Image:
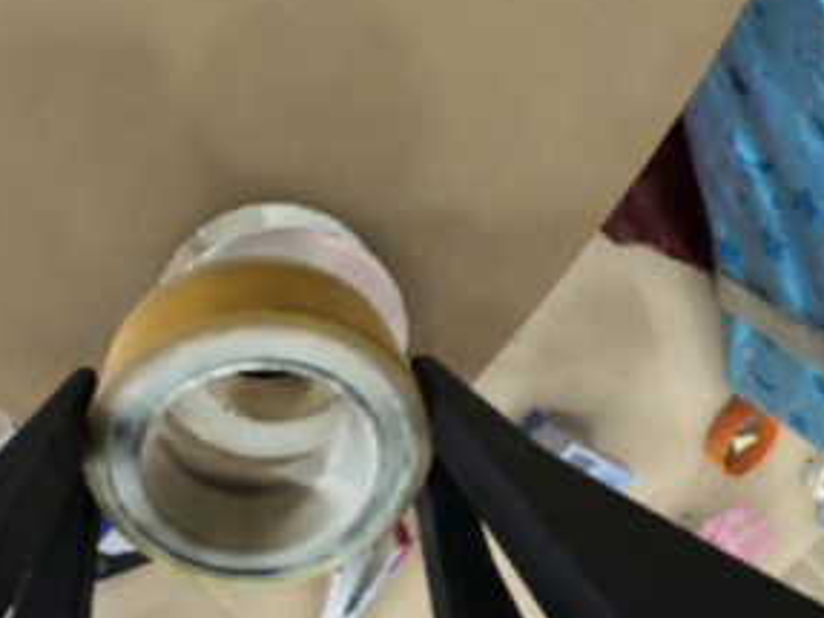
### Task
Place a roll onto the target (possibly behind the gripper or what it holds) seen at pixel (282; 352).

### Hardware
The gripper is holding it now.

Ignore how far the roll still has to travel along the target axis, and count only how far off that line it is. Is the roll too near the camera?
Yes

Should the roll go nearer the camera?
No

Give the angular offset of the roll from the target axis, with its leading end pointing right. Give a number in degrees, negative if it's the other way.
3

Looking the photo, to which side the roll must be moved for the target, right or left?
Right

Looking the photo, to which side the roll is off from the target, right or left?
Left

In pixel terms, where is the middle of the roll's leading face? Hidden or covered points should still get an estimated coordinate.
[254, 393]

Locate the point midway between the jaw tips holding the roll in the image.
[254, 391]

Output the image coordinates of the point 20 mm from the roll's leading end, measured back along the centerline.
[258, 460]

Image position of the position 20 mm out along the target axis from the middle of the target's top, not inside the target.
[297, 402]

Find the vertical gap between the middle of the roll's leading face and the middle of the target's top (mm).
21 mm

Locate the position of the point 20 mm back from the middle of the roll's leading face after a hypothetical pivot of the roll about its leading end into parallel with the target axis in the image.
[266, 459]

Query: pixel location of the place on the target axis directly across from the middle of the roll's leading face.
[298, 405]

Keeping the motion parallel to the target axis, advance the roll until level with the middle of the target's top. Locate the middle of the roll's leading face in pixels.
[244, 340]
